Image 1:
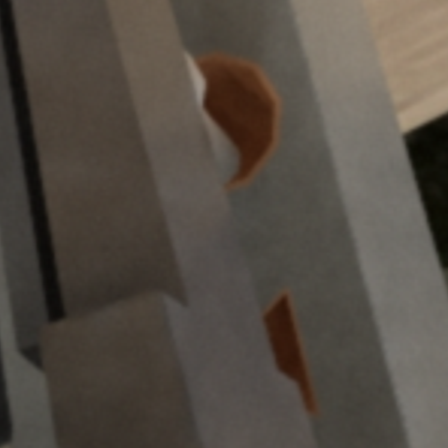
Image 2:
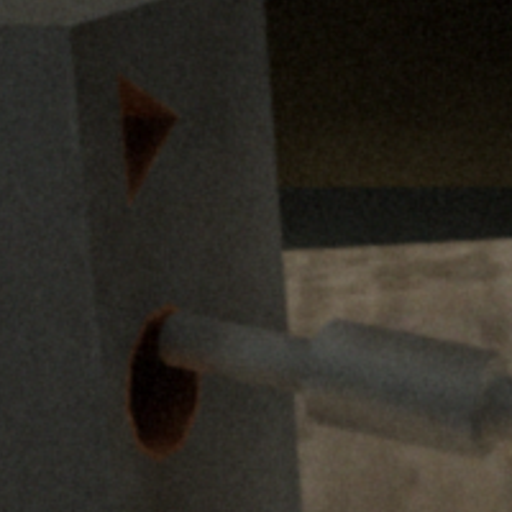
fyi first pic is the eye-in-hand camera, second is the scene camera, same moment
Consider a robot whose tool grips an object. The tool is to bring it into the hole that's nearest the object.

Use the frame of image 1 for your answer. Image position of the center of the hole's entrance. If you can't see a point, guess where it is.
(210, 123)
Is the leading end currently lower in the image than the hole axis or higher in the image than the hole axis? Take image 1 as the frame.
Lower
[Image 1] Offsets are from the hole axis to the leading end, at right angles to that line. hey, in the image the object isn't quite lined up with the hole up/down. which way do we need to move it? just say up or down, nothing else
up
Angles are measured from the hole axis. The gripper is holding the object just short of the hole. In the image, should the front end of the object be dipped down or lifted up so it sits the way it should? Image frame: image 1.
up
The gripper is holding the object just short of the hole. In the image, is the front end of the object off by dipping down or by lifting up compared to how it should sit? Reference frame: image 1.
down
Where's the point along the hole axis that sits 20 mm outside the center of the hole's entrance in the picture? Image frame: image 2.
(370, 400)
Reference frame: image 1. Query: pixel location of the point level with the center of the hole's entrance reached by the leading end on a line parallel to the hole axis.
(220, 165)
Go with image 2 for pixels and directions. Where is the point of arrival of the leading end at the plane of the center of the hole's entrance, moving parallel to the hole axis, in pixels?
(161, 336)
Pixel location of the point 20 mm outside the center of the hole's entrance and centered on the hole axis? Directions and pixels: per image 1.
(131, 59)
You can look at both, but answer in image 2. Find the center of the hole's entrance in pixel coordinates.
(165, 382)
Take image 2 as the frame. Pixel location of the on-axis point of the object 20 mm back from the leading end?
(377, 382)
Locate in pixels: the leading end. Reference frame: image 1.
(216, 162)
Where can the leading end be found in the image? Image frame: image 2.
(171, 337)
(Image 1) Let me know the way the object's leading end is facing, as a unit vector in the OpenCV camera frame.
[0.34, 0.48, 0.81]
